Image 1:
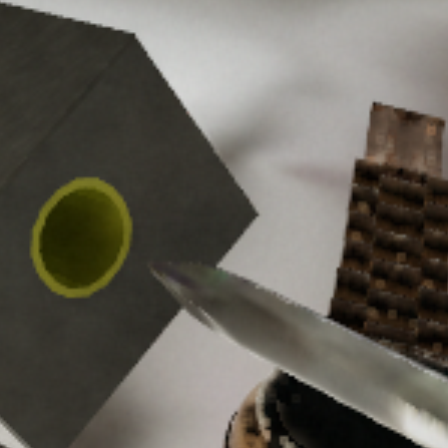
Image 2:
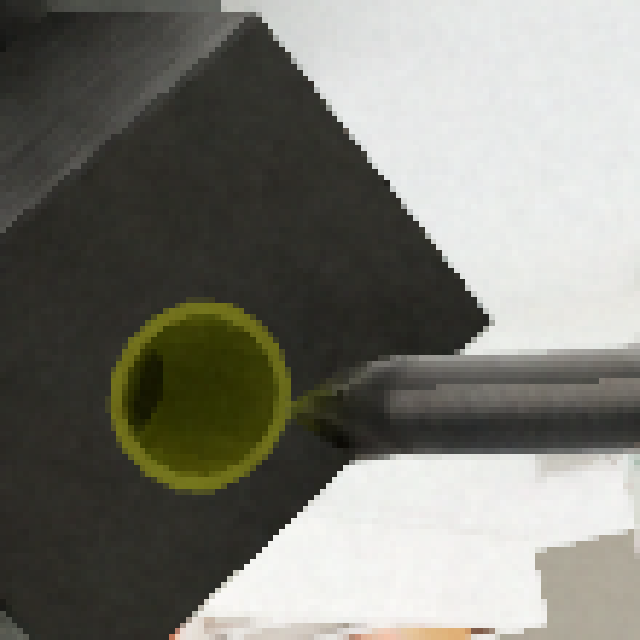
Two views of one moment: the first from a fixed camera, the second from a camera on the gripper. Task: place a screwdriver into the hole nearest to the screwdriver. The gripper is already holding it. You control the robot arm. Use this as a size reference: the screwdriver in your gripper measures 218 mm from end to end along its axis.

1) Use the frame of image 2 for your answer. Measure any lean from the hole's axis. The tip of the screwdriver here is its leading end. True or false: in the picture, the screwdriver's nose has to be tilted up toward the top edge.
True

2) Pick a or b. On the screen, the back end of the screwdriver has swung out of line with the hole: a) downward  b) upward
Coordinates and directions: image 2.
b

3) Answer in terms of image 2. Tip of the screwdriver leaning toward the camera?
No
